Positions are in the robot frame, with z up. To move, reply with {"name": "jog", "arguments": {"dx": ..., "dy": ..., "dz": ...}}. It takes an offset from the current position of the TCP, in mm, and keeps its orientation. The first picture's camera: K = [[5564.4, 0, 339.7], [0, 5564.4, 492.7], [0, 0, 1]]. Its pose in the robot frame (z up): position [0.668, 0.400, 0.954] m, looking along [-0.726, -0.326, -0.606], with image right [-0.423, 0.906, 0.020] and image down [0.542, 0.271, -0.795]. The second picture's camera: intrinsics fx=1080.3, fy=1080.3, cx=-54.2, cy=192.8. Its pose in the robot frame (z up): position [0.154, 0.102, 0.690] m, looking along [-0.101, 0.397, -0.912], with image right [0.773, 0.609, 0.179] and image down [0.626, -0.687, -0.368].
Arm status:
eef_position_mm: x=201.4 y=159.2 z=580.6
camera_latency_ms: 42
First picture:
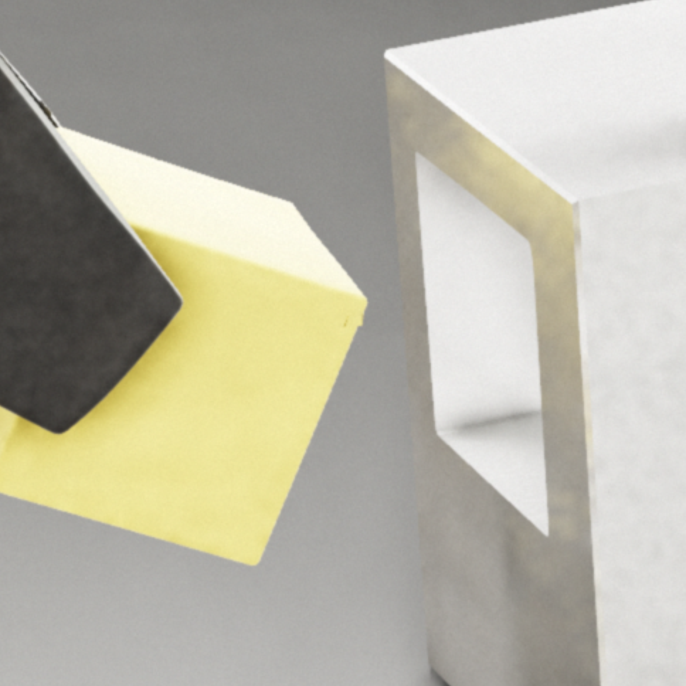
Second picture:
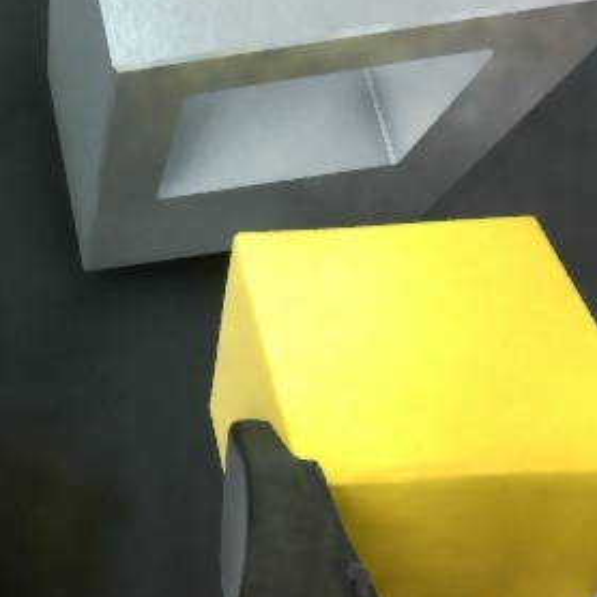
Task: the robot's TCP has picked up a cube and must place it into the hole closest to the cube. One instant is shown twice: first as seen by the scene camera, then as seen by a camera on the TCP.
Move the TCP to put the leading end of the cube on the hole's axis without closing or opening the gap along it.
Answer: {"name": "jog", "arguments": {"dx": -0.1, "dy": -0.1, "dz": -0.1}}
